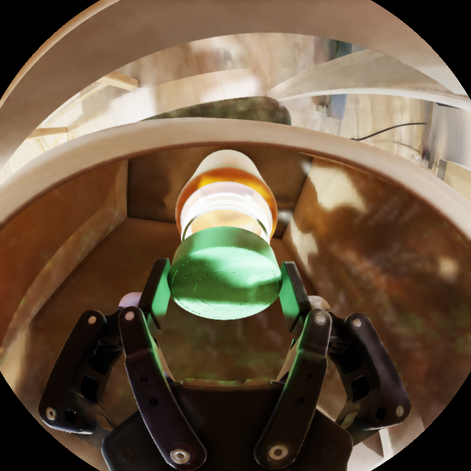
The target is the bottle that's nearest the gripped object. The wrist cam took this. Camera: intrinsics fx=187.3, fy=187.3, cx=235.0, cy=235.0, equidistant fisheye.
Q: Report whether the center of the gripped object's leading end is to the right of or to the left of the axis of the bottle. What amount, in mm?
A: 0.4 mm left
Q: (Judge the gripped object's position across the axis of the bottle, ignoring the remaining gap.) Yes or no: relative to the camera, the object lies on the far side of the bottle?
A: Yes
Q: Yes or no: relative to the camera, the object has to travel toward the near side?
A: Yes
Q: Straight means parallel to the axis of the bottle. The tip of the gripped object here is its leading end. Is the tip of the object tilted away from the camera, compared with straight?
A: No
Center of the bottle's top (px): [225, 248]
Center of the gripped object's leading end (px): [224, 269]
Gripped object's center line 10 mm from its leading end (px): [224, 281]
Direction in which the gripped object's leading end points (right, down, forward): [-0.05, -0.59, 0.81]
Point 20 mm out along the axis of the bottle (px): [225, 267]
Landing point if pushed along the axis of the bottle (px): [224, 259]
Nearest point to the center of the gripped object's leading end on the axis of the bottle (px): [225, 258]
